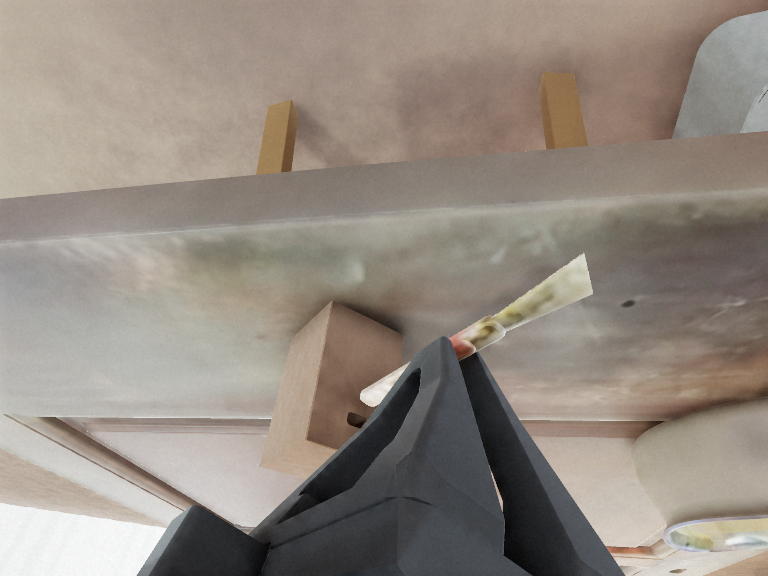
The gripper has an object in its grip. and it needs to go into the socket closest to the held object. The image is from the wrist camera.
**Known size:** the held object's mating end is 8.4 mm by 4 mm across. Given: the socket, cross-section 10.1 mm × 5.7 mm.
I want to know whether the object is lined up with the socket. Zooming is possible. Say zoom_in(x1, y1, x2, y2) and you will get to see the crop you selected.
zoom_in(300, 340, 400, 440)
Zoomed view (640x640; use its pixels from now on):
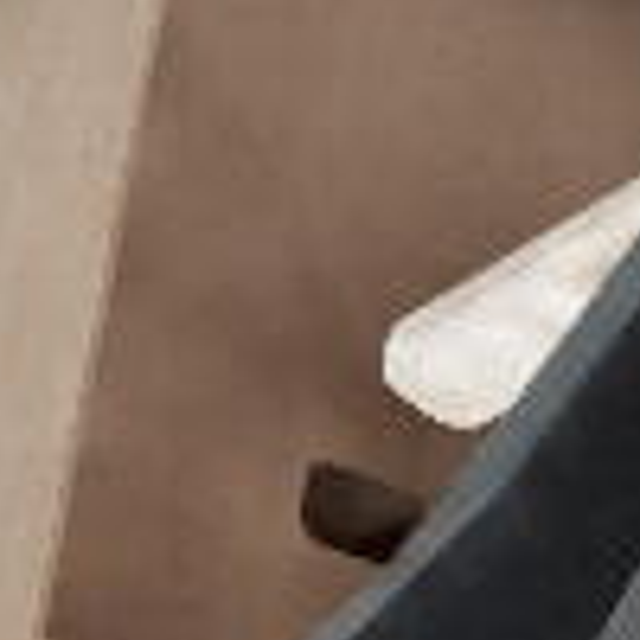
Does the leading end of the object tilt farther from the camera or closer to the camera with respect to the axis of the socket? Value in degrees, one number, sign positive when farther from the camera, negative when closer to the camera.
+2
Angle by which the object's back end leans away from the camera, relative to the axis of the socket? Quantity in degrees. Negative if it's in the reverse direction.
-2
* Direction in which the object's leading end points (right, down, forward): [-0.58, 0.49, 0.66]
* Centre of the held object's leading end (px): (418, 384)
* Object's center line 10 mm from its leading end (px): (503, 335)
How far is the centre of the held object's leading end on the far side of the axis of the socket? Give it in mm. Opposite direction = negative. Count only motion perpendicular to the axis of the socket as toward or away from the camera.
+2.5
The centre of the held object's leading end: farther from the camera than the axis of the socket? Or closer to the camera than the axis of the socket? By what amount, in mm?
2.5 mm farther
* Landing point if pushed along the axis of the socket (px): (351, 423)
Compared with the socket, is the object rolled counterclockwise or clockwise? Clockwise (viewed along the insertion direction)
Clockwise
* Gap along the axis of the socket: 8.1 mm
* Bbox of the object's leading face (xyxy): [371, 336, 464, 432]
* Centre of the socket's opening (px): (366, 517)
